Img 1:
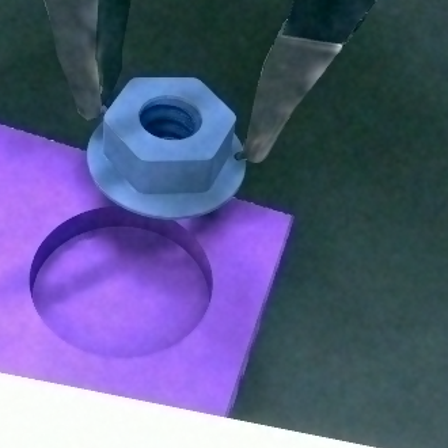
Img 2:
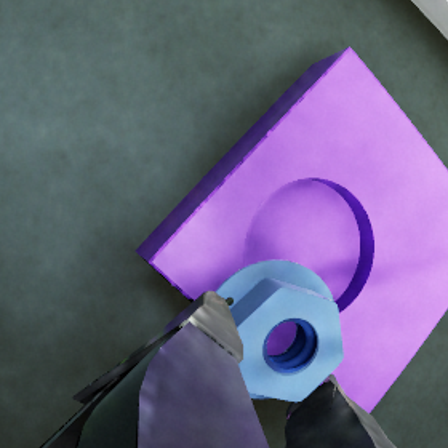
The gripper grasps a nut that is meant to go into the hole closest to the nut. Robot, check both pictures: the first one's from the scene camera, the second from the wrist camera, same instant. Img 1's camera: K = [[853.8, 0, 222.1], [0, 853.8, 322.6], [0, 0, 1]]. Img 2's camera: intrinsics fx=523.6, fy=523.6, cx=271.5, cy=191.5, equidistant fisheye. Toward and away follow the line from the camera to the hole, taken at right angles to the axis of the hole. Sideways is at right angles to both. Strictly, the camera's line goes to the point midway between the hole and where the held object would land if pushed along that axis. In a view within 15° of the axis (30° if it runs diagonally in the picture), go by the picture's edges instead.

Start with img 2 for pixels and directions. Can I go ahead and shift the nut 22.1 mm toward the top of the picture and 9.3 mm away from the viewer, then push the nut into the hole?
No. Tilt the nut's rear end 3° toward the top of the picture, pivoting on its leading end. Then make that move, and guide it straight in.
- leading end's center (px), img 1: (166, 160)
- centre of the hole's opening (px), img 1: (122, 278)
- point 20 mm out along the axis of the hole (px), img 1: (123, 220)
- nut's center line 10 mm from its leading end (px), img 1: (170, 126)
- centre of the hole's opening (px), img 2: (313, 251)
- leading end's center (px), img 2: (270, 330)
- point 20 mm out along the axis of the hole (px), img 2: (353, 260)
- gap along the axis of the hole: 12.4 mm
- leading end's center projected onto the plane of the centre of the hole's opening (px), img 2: (251, 318)
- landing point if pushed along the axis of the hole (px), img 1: (163, 197)

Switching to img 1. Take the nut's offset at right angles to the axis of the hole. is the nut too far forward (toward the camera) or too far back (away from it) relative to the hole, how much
too far back, 22.5 mm

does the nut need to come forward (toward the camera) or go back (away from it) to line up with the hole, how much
forward, 22.5 mm
